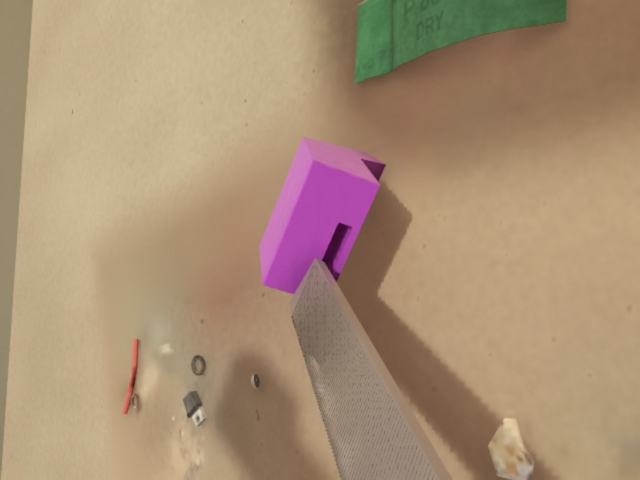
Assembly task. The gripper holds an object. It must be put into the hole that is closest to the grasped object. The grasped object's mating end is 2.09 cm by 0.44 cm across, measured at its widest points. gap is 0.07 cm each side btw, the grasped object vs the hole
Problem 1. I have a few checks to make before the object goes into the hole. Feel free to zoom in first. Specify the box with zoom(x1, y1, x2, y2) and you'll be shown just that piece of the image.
zoom(180, 170, 400, 390)
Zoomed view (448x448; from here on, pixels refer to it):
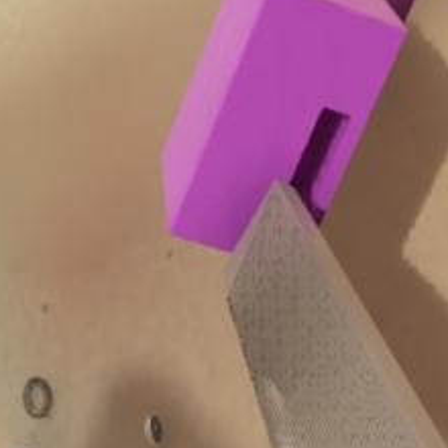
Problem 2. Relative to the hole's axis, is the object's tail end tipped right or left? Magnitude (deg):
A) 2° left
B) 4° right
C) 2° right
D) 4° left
B
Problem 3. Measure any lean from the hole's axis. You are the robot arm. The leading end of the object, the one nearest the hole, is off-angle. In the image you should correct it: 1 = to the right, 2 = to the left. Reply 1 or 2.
1
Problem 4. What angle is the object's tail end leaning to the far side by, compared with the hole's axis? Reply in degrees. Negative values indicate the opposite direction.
-4
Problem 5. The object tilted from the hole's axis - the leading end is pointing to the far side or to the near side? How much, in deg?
4° to the far side
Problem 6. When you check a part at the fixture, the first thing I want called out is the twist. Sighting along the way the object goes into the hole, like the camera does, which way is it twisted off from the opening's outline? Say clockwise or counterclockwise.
clockwise
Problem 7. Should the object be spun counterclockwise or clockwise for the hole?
Counterclockwise
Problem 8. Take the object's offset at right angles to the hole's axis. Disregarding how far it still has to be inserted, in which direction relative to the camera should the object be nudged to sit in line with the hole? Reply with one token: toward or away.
toward
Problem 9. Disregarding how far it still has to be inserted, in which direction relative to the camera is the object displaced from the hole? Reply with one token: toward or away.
away
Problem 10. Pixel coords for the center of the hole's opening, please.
(313, 165)
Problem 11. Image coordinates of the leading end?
(257, 228)
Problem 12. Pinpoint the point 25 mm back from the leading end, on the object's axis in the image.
(281, 283)
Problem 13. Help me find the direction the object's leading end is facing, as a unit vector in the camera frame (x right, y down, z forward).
[-0.18, -0.30, 0.94]
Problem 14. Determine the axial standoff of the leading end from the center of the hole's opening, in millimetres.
2.8
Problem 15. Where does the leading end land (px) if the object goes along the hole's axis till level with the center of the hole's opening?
(255, 221)
